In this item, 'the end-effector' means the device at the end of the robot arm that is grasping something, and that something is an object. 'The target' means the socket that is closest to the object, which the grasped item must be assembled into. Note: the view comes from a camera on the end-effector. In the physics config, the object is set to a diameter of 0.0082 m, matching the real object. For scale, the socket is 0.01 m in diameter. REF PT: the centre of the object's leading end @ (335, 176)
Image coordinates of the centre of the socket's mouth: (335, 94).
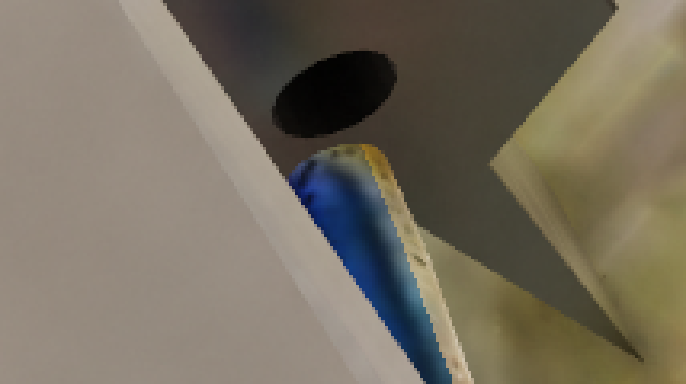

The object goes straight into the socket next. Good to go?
No. Swing the object's tail end 3.4° right, pivoting on its leading end. Move the object 2.6 mm right and 2.0 mm to the near side. Then guide it straight in.
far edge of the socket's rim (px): (350, 127)
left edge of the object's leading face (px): (284, 196)
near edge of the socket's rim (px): (319, 60)
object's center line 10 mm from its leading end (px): (378, 288)
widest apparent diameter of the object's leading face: 109 px
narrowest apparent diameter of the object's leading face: 56 px
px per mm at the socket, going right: 13.4
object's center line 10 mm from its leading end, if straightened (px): (386, 285)
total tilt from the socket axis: 3.4°
